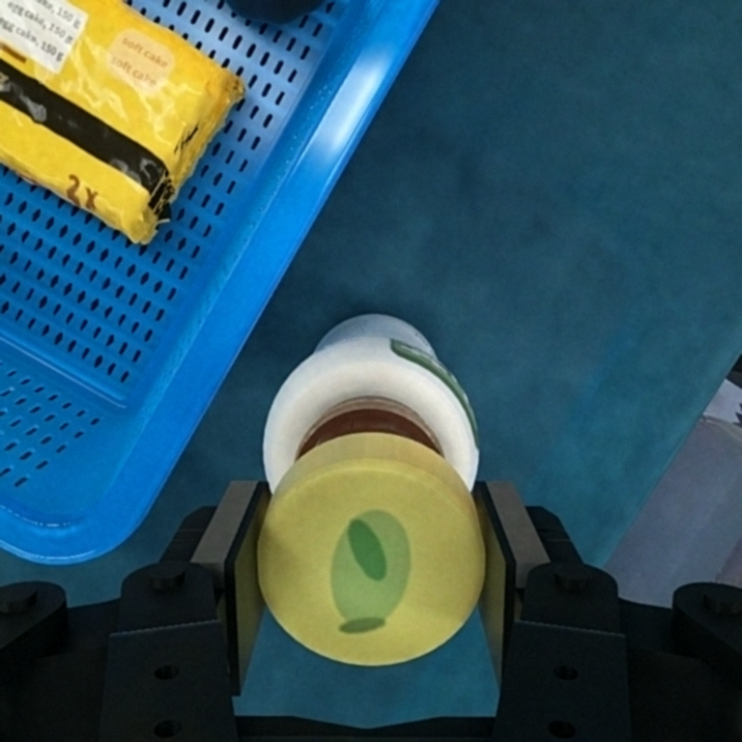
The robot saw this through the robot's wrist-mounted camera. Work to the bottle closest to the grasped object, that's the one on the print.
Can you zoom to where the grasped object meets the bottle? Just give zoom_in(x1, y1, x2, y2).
zoom_in(170, 290, 620, 740)
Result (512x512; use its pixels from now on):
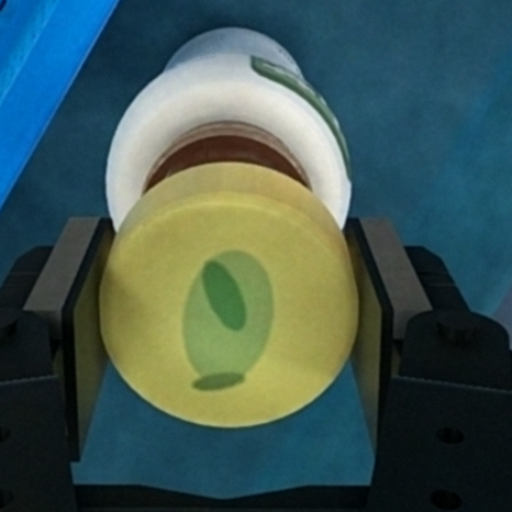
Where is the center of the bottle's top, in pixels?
[226, 235]
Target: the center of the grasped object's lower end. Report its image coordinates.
[229, 271]
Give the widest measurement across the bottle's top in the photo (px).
162
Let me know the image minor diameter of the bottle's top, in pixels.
157
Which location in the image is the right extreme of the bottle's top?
[308, 235]
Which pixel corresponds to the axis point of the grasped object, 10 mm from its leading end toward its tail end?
[228, 301]
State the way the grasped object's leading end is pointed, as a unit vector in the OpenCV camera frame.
[0.02, -0.28, 0.96]
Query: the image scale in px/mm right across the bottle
4.8
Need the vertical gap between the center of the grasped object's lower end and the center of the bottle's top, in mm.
38.3
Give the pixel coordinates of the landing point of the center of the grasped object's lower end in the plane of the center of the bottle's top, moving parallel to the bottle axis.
[231, 214]
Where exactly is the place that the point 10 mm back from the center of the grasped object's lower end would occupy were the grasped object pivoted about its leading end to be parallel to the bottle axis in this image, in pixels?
[229, 291]
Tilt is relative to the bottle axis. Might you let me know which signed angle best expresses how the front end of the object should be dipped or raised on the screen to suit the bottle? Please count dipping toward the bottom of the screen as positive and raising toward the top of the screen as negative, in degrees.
+10°
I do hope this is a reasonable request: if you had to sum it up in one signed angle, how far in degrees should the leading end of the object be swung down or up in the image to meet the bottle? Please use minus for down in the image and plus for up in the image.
-10°
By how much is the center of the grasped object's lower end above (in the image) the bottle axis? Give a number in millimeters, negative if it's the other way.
4.5
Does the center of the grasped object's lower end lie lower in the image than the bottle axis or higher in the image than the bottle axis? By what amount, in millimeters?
4.5 mm higher
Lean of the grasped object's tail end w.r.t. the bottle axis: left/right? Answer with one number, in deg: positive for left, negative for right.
1
